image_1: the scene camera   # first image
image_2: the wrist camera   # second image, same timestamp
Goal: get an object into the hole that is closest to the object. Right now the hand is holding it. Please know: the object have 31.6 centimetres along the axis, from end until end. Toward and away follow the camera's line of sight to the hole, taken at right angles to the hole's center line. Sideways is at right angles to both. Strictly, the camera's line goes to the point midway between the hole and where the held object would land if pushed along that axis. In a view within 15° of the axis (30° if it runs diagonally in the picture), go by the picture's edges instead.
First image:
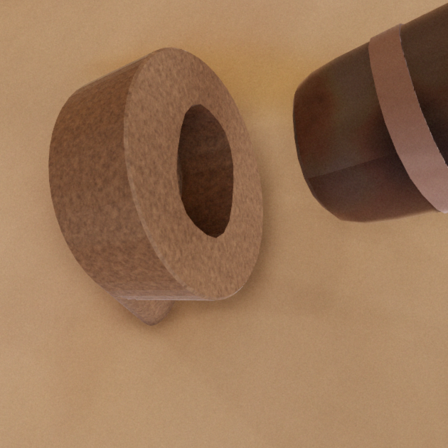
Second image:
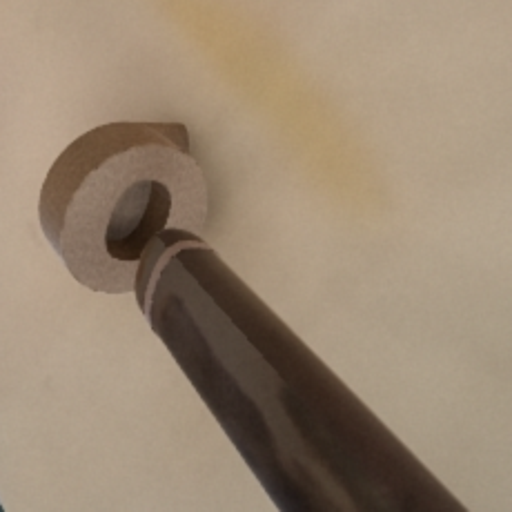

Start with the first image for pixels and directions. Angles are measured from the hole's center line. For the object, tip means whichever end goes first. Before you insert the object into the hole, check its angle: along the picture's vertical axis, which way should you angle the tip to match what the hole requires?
Up

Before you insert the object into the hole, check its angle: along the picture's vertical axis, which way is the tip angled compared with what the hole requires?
Down

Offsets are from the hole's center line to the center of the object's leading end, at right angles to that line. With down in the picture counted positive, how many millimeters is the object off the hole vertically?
2 mm

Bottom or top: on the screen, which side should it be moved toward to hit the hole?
top

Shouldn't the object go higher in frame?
Yes

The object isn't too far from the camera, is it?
No, it isn't.

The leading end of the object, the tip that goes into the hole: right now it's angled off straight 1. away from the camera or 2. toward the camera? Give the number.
1
